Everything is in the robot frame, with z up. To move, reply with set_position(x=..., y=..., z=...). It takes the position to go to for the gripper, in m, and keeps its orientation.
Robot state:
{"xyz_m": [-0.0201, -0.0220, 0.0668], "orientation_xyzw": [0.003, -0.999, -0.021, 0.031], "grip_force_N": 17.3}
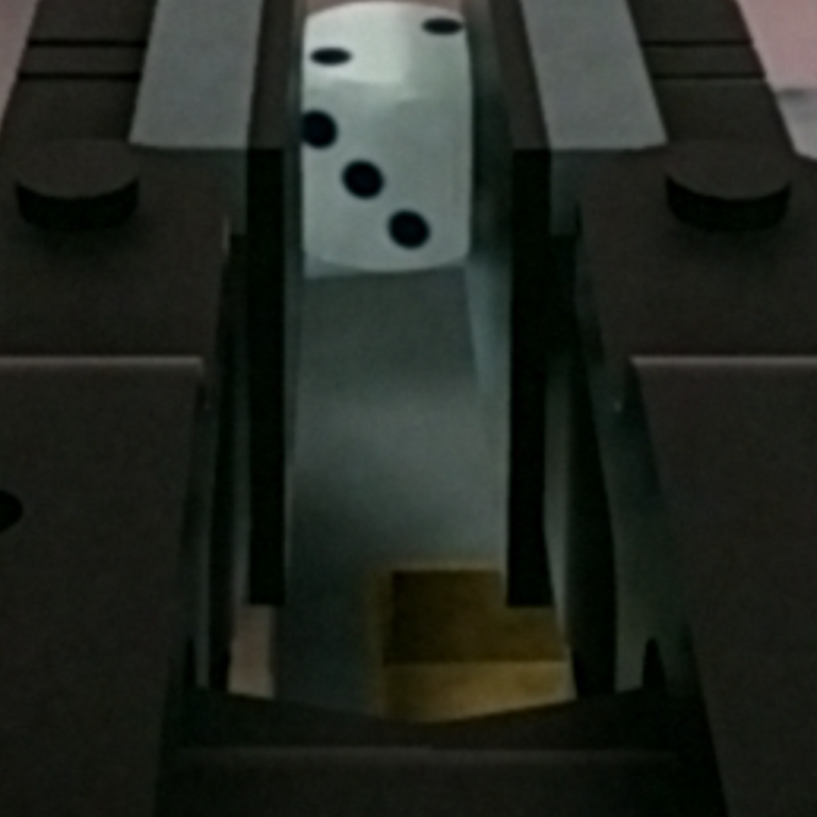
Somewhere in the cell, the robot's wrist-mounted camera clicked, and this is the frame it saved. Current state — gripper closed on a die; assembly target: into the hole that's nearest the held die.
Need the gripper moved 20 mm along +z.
set_position(x=-0.0201, y=-0.0220, z=0.0868)
